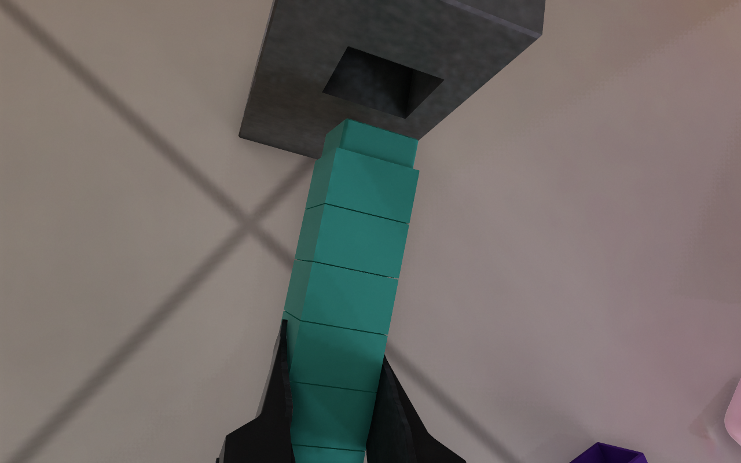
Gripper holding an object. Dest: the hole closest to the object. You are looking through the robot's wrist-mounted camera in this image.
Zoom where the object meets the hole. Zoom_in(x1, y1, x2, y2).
zoom_in(150, 0, 610, 460)
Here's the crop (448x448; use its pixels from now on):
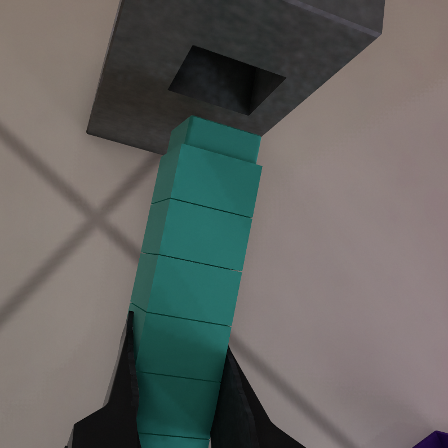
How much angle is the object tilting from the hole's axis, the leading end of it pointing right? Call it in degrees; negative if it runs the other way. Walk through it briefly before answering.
Leading end at [214, 132]
50 mm back along its center line: [175, 328]
If it were straight, that would be at [179, 329]
The difference has a component of 4.7 px left
At about 4.21 px/mm, that's 4.7 / 4.21 = 1.1 mm
Its tail end leans asin(1.1 / 50) = 1° that way, so its leading end points right
Final answer: 1
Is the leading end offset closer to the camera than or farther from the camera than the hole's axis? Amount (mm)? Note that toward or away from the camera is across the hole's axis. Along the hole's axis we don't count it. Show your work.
Leading end at [214, 132], hole at [223, 84]
Gap along the axis ≈ 8.8 mm
Pushed straight in, it lands at [220, 102]
Its miss has a component of 18.2 px farther from the camera
Scale that way ≈ 1.97 px/mm
Offset = 18.2 / 1.97 = 9.2 mm
Final answer: 9.2 mm farther
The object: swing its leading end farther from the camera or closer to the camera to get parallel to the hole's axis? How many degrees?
9° farther
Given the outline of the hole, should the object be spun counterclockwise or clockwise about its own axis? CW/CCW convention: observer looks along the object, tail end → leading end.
Counterclockwise
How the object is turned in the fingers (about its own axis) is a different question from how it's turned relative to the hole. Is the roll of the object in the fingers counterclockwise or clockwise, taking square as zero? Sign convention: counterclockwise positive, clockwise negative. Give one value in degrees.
-2
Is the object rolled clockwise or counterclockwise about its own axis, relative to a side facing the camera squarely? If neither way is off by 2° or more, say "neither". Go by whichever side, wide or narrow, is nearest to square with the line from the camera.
Clockwise
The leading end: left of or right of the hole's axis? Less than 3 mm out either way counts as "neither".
neither
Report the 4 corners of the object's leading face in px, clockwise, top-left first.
[171, 130], [191, 114], [262, 135], [235, 148]
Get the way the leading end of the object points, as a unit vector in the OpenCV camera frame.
[0.19, -0.98, 0.10]
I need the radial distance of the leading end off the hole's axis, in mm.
9.2
